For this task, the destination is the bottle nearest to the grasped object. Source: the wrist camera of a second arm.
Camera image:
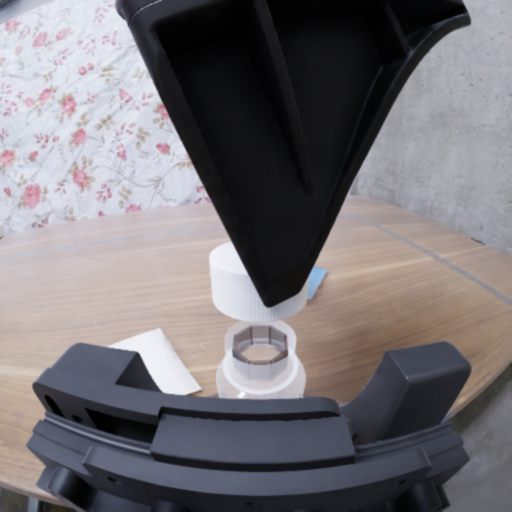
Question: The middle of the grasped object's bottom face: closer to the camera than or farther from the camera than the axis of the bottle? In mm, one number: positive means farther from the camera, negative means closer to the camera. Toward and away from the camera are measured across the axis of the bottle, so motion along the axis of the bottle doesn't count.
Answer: -0.1
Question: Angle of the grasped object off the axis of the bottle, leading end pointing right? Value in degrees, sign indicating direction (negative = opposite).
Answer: -1
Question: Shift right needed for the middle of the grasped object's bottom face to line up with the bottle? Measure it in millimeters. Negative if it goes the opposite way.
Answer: -0.1
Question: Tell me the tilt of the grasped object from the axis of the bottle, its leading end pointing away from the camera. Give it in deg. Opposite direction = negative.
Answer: -3
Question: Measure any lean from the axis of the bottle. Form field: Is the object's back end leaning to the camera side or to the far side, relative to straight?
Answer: The back end leans 3° to the far side.
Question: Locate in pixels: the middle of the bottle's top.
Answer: [260, 342]
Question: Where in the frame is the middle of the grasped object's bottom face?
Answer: [260, 295]
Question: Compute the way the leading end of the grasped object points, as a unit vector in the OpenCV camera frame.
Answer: [0.01, 0.93, 0.36]
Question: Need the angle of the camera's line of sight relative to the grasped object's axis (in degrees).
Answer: 60
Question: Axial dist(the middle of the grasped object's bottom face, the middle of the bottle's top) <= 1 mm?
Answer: No
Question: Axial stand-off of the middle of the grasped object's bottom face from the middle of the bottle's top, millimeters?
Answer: 25.4 mm
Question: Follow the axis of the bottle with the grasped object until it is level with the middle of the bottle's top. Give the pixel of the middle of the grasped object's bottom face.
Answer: [260, 342]
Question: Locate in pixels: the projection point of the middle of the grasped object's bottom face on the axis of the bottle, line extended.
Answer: [259, 295]
